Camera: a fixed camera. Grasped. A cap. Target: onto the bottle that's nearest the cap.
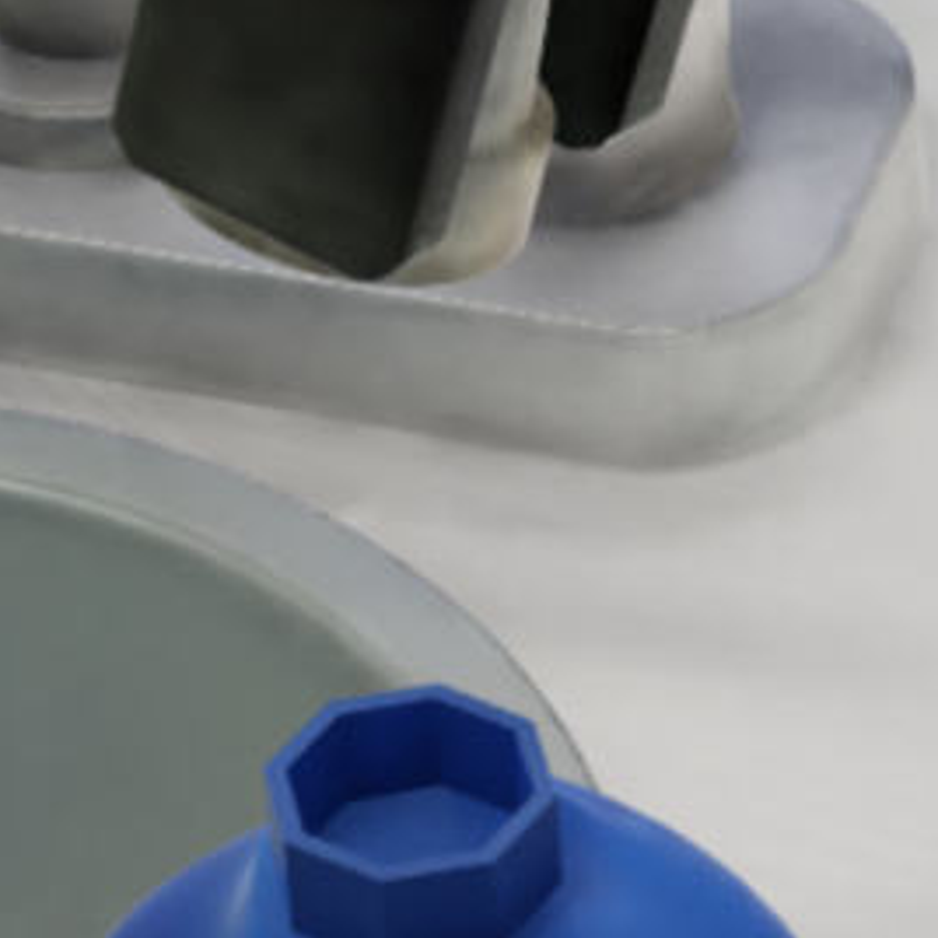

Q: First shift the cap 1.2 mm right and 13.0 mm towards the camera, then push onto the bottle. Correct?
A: No. Swing the cap's tail end 17.5° left and 9.8° towards the camera, pivoting on its lower end. Then make that move, and guide it straight on.
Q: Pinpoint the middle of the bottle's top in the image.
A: (409, 780)
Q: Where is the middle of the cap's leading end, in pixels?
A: (337, 194)
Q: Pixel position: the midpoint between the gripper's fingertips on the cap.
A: (387, 142)
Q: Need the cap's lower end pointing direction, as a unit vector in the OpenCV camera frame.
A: [-0.28, 0.82, 0.50]
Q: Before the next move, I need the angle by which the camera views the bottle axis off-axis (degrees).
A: 48.0
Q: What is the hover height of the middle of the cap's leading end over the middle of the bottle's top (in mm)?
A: 39.6
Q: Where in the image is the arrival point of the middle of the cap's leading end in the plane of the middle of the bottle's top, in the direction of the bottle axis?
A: (379, 654)
